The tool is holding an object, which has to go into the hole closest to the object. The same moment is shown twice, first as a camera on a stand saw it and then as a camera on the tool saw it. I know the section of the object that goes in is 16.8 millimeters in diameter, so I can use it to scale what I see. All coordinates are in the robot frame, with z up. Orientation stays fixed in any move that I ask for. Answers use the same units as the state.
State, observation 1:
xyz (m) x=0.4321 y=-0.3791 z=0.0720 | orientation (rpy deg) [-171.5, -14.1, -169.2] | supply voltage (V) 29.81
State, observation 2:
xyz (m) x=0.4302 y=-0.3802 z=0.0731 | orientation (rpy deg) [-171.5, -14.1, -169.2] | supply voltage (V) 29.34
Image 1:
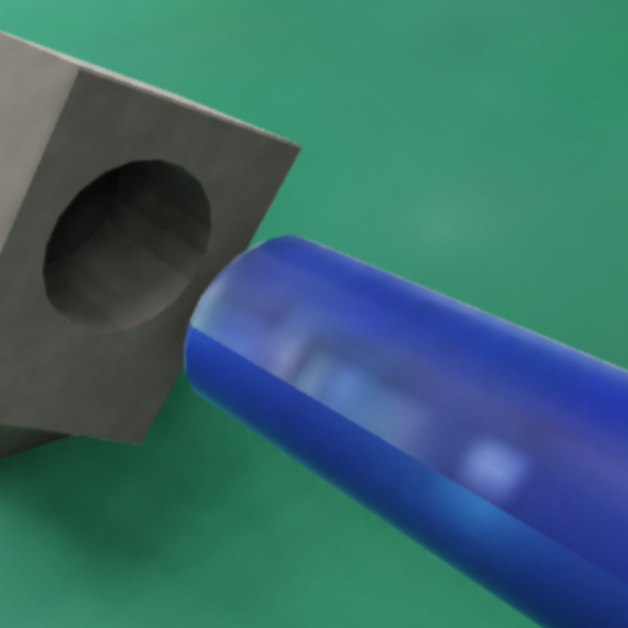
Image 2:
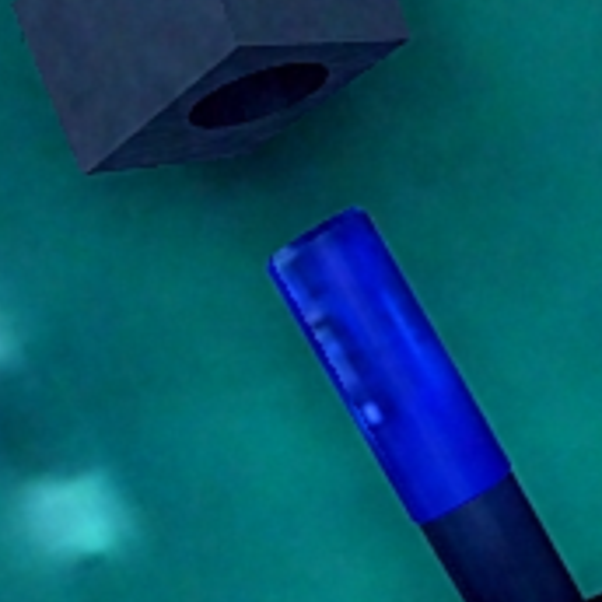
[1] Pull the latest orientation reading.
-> [-171.5, -14.1, -169.2]

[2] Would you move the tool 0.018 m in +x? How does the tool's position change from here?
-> x=0.0180 y=0.0000 z=0.0000

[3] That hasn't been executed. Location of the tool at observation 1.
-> x=0.4321 y=-0.3791 z=0.0720

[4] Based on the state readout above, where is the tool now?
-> x=0.4302 y=-0.3802 z=0.0731
